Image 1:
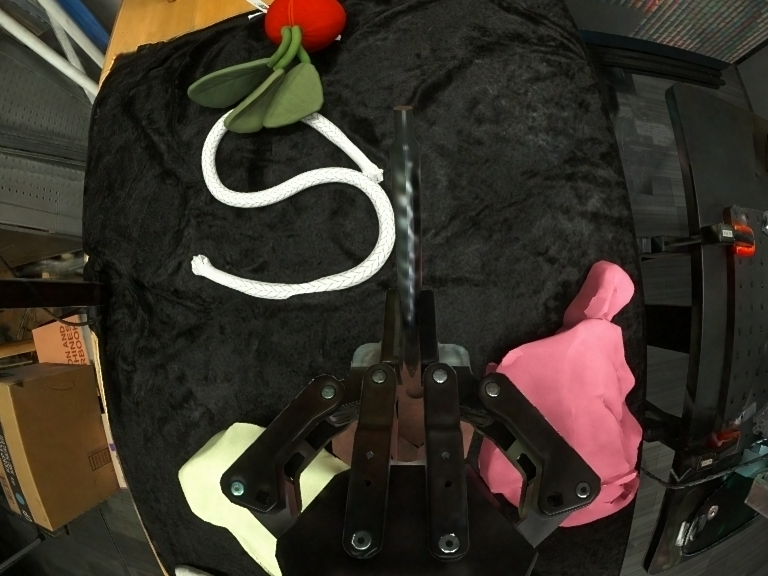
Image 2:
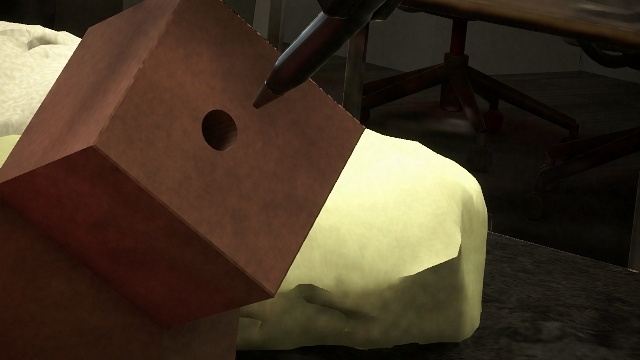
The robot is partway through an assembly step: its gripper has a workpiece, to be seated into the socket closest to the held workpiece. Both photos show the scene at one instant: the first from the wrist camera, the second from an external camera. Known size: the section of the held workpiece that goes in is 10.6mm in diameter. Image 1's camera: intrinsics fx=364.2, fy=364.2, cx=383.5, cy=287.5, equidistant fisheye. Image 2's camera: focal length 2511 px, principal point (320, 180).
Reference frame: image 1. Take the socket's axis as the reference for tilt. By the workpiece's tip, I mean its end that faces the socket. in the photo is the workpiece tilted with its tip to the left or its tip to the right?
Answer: right
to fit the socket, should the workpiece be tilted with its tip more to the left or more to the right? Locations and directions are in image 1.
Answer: left
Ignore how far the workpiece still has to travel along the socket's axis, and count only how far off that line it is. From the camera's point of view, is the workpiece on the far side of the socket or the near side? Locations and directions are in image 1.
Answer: The near side
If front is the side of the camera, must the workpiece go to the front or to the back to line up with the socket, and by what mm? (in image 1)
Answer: To the back, 4 mm.
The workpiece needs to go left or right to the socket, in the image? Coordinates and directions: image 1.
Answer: Right
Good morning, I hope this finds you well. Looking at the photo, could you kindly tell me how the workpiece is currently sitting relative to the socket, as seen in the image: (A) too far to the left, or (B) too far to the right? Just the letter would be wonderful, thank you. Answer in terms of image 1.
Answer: A
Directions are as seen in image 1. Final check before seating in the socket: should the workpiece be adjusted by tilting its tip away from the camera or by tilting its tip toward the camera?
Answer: It should be adjusted by tilting its tip 21° toward the camera.
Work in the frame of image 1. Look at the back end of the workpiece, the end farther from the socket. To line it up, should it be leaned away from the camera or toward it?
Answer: Away
